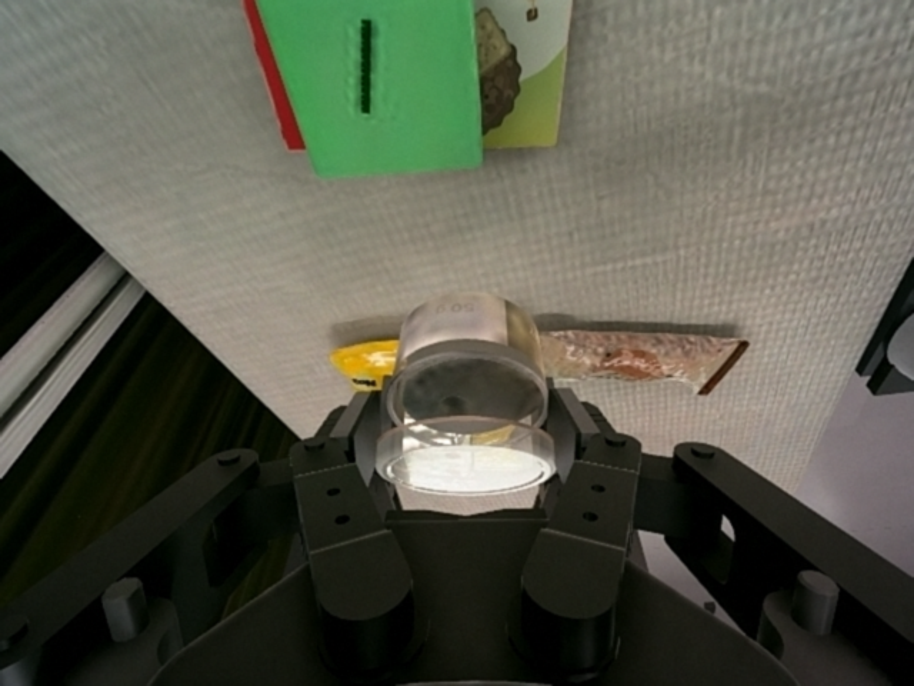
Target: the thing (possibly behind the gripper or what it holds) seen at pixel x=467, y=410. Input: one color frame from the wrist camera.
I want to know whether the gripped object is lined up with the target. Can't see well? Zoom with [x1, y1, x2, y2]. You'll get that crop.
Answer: [330, 320, 610, 600]
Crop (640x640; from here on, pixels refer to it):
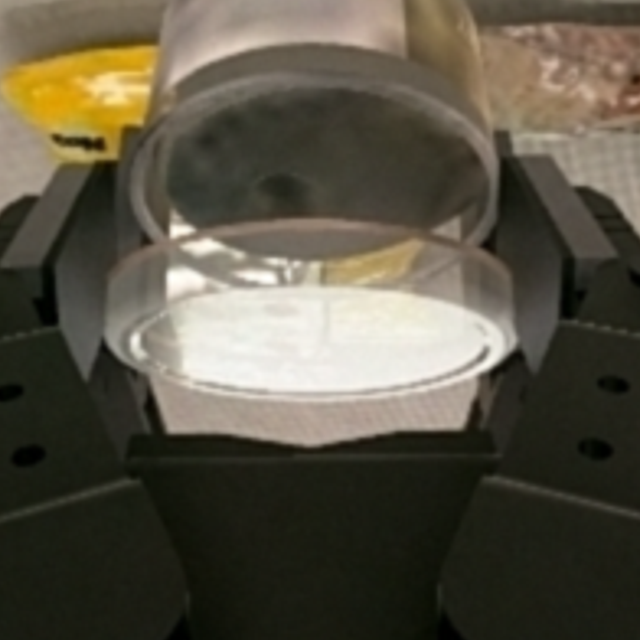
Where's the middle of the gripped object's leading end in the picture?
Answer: x=310, y=299
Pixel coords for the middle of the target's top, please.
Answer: x=315, y=205
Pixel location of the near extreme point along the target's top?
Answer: x=317, y=77
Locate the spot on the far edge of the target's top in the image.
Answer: x=314, y=304
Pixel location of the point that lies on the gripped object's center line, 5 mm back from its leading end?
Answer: x=310, y=332
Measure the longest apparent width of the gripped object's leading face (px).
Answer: 417
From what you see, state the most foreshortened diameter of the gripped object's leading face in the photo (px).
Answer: 141
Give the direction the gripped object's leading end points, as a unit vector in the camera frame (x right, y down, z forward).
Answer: [0.01, -0.85, 0.53]
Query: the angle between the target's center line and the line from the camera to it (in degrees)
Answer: 54
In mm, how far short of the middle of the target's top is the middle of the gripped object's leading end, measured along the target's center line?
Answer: 13 mm
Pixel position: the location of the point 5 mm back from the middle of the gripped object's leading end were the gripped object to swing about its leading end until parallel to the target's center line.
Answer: x=310, y=329
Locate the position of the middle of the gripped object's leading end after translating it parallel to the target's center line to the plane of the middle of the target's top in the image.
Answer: x=311, y=228
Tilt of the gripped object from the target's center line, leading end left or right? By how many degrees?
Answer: 1 degree left
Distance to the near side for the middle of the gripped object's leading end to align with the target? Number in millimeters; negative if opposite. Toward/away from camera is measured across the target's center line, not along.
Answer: 6
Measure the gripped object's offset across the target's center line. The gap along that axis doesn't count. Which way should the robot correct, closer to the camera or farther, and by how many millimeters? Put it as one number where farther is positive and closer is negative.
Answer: -6 mm
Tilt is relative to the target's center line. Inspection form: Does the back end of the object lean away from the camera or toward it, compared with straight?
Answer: The back end leans 12° away from the camera.
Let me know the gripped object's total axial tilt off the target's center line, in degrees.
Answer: 12
